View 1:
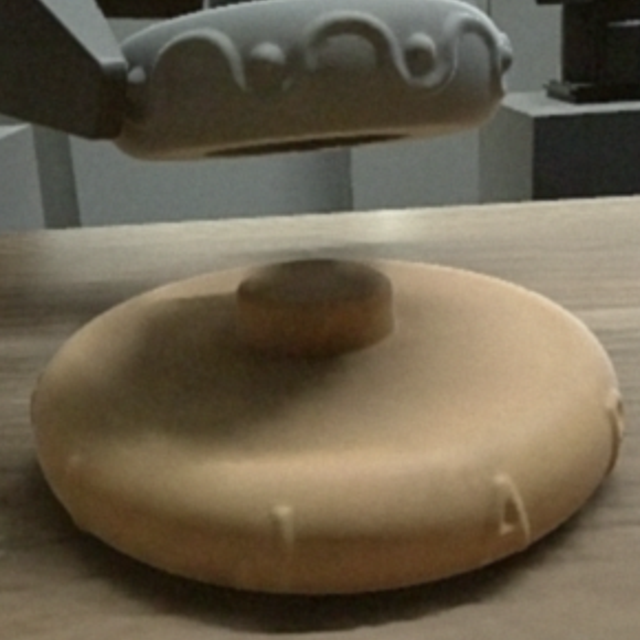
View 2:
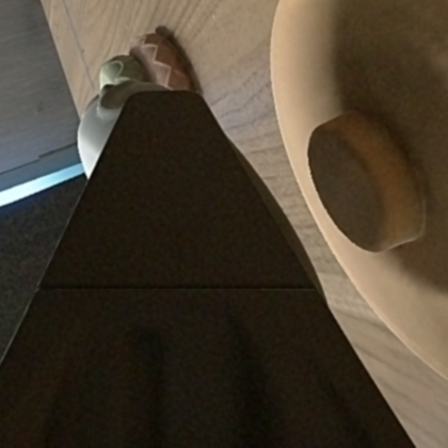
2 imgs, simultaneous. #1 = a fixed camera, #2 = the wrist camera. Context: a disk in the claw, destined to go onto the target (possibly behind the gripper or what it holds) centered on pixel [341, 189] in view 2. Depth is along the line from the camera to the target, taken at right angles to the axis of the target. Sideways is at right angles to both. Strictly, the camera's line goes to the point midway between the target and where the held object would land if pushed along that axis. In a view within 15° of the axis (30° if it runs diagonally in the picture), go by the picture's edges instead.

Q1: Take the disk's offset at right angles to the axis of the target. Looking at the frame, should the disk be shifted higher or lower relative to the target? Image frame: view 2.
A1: Lower
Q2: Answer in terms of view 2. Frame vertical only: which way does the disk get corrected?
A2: Toward the bottom
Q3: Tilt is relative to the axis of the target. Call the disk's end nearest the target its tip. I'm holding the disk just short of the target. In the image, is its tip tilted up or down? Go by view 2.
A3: Up
